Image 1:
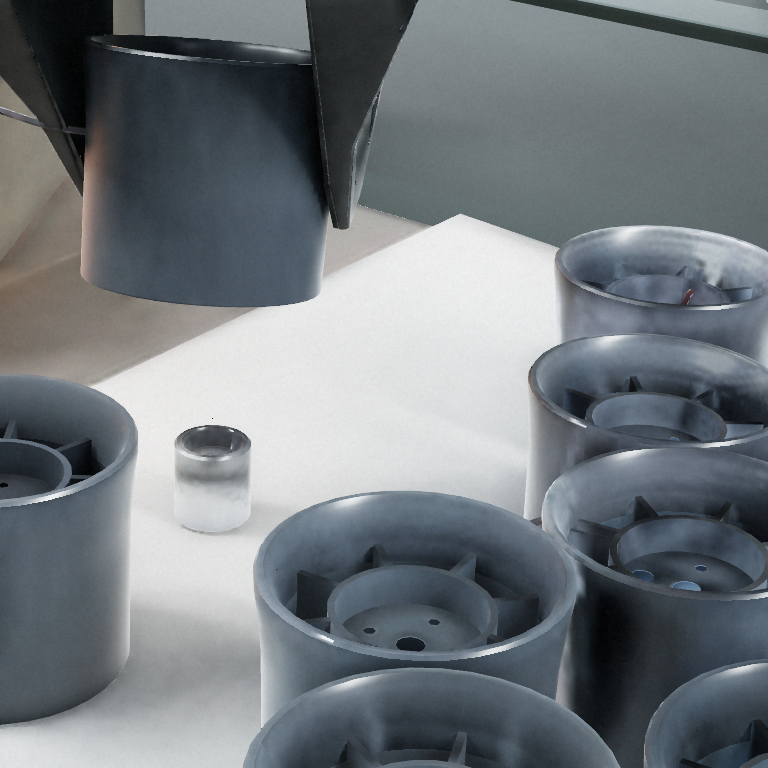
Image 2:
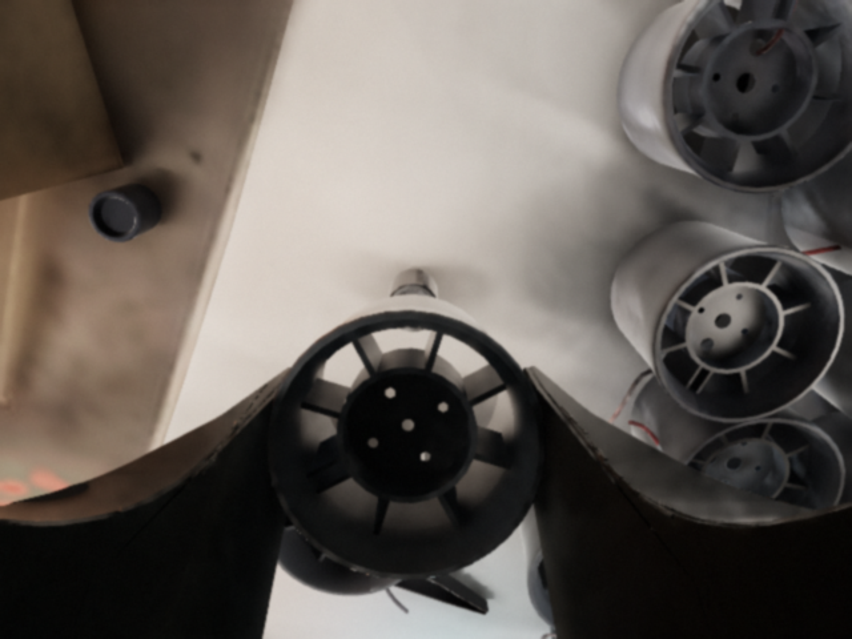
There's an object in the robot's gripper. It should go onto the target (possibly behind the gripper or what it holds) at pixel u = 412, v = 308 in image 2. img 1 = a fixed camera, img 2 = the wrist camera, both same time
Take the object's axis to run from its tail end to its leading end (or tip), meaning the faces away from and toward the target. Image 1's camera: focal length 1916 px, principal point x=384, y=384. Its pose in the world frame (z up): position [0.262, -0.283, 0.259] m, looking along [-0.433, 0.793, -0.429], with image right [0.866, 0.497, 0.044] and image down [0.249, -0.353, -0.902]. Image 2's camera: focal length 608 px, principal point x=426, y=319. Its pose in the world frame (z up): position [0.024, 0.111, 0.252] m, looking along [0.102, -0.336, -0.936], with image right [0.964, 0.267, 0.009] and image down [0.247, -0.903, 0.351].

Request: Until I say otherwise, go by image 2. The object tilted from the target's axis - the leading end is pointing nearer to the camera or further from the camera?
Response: further

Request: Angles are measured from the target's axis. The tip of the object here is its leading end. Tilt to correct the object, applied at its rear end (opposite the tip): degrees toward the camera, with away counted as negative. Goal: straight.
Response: -12°

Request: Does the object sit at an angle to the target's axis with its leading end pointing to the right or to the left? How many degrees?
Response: 1° right

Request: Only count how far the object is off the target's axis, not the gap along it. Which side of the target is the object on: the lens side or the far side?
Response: the far side
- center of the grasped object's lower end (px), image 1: x=201, y=281
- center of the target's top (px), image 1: x=213, y=441
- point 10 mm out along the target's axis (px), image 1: x=213, y=402
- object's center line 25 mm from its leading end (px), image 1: x=209, y=167
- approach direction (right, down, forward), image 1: [-0.04, 0.90, 0.43]
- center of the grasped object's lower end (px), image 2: x=410, y=386
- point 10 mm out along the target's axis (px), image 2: x=412, y=318
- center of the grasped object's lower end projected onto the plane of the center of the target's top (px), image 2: x=412, y=330
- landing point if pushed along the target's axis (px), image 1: x=200, y=456

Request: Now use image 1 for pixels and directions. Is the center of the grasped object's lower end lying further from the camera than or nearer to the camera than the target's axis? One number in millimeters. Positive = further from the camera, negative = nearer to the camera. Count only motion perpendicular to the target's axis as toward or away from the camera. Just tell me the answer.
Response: -7.5

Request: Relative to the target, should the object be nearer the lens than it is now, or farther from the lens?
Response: Farther
